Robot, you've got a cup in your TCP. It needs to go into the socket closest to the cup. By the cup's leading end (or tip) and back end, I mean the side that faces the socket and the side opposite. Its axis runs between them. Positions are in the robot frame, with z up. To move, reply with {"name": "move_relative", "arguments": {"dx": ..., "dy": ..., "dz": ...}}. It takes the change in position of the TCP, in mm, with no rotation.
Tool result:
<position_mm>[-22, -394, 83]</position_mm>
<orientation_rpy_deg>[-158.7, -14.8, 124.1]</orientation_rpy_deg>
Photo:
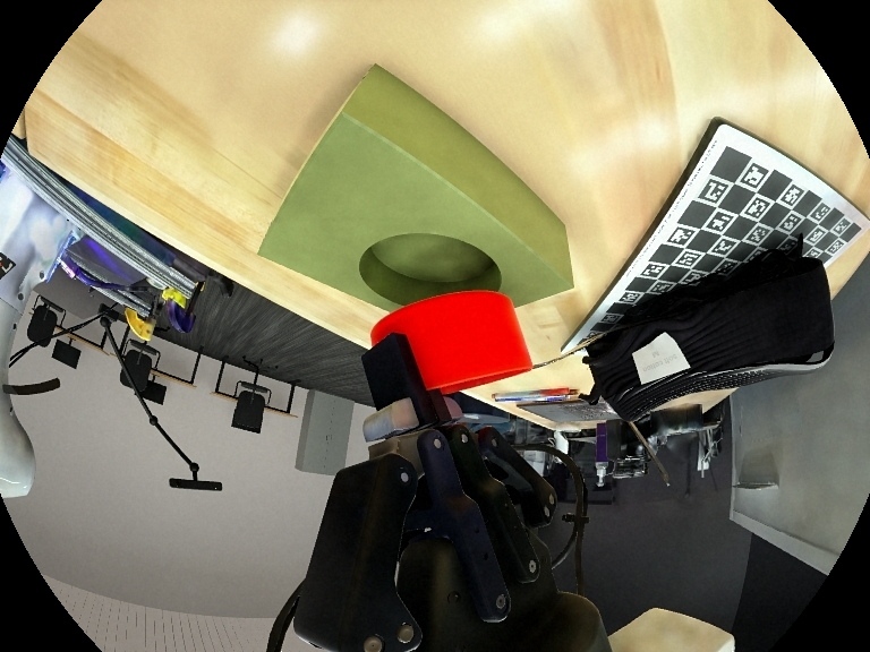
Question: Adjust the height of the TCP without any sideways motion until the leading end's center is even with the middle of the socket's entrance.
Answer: {"name": "move_relative", "arguments": {"dx": 0, "dy": 0, "dz": -20}}
